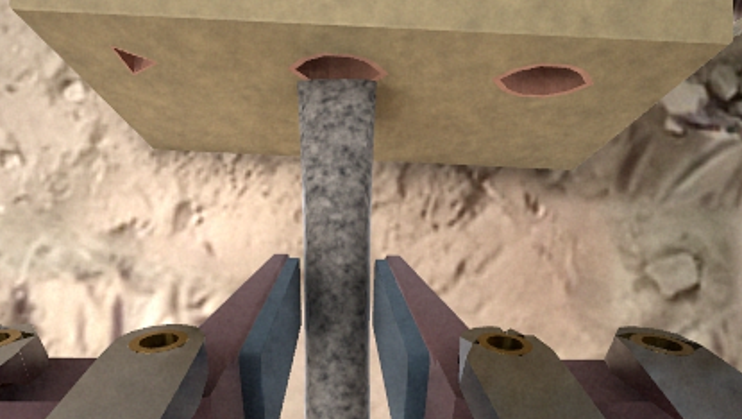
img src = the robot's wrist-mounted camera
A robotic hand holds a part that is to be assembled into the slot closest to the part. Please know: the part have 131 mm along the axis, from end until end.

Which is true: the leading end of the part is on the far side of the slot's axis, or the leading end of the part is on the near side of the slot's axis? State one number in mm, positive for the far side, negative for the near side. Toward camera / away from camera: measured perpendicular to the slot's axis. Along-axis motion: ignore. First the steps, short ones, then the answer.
Leading end at (336, 81), slot at (338, 71)
Gap along the axis ≈ 3.1 mm
Pushed straight in, it lands at (337, 71)
Its miss has a component of 0.2 px to the near side
Scale that way ≈ 2.26 px/mm
Offset = 0.2 / 2.26 = 0.1 mm
=> -0.1
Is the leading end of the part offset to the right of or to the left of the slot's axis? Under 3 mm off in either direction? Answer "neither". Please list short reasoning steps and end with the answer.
Leading end at (336, 81), slot at (338, 71)
Gap along the axis ≈ 3.1 mm
Pushed straight in, it lands at (337, 71)
Its miss has a component of 0.7 px left
Scale that way ≈ 3.32 px/mm
Offset = 0.7 / 3.32 = 0.2 mm
=> neither
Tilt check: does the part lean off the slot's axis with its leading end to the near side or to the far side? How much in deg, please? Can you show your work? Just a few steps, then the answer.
If it were straight, the part would be seen about 56° from end-on
It's seen about 52° from end-on
Its tail end leans 56 - 52 = 4° to the near side, so its leading end points to the far side
=> far side, 4 degrees
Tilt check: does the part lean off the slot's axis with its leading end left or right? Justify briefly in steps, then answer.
Leading end at (336, 81)
50 mm back along its center line: (337, 242)
If it were straight, that would be at (327, 245)
The difference has a component of 8.9 px right
At about 3.44 px/mm, that's 8.9 / 3.44 = 2.6 mm
Its tail end leans asin(2.6 / 50) = 3° that way, so its leading end points left
=> left
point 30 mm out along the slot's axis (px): (332, 168)
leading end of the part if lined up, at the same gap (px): (337, 81)
